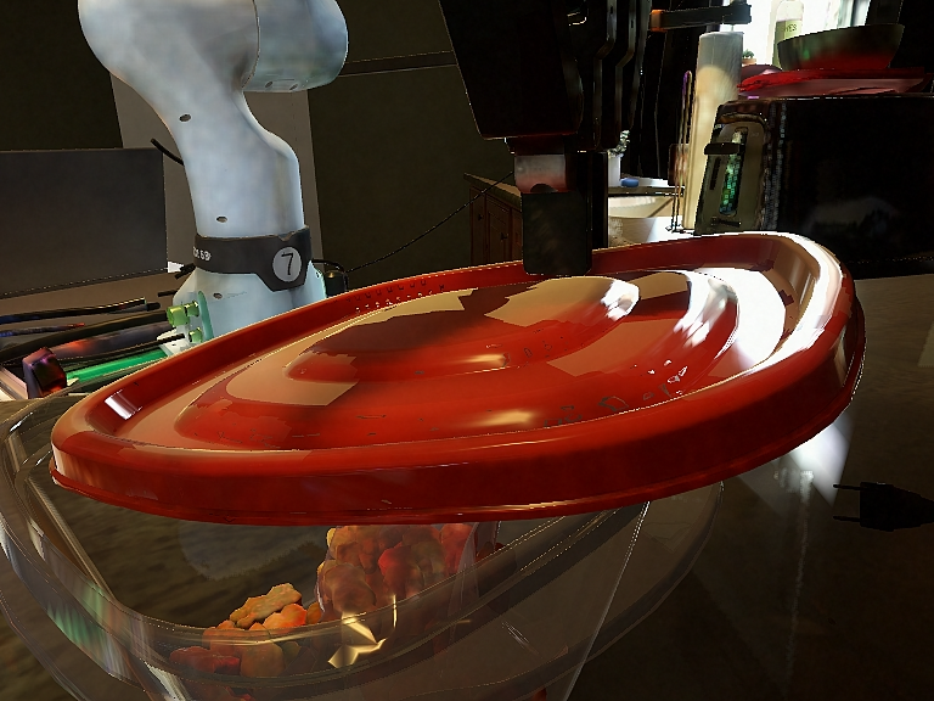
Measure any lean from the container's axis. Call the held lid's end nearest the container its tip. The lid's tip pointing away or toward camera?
toward
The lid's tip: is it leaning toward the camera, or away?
toward
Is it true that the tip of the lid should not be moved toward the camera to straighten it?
Yes
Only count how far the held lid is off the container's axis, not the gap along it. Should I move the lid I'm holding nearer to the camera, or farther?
I should move it farther.
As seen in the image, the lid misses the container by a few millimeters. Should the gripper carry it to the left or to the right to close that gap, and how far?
To the left, 30.3 mm
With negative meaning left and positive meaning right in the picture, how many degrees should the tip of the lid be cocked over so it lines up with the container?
-9.2°
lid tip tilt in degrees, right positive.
9.2
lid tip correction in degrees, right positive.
-9.2
